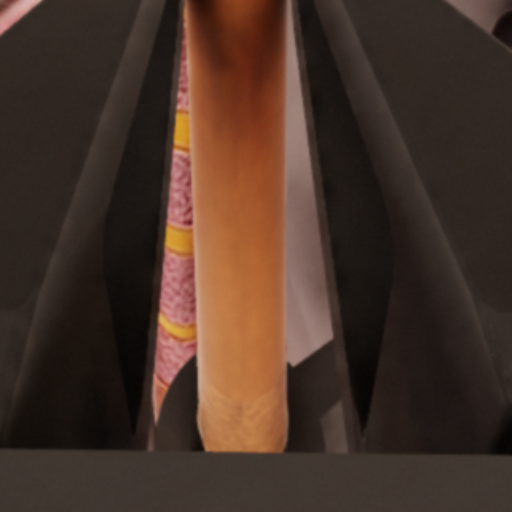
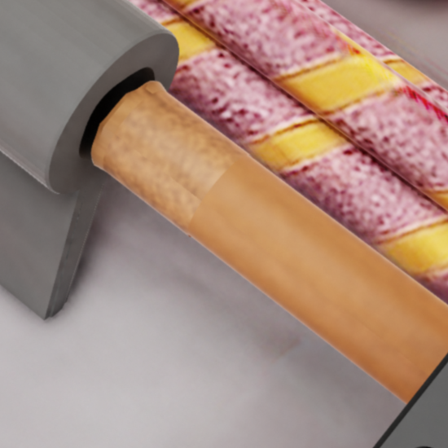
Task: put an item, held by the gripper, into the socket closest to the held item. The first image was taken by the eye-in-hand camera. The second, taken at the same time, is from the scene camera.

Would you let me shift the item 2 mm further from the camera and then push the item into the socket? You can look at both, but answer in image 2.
Not yet. That move goes the wrong way. Shift the item 2 mm nearer to the camera. Then guide it straight in.
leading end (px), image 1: [242, 424]
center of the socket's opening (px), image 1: [239, 440]
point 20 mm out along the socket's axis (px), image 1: [238, 367]
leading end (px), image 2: [122, 120]
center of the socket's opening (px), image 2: [116, 115]
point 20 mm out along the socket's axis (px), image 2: [203, 182]
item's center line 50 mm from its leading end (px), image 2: [342, 289]
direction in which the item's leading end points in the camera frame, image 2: [-0.78, -0.60, 0.17]
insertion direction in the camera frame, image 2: [-0.78, -0.60, 0.15]
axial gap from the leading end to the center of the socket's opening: 1 mm
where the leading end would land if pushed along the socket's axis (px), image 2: [119, 118]
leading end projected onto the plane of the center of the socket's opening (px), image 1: [242, 426]
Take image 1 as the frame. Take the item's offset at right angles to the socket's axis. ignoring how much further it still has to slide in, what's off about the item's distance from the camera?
it's too far
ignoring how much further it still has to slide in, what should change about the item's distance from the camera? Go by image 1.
make it closer
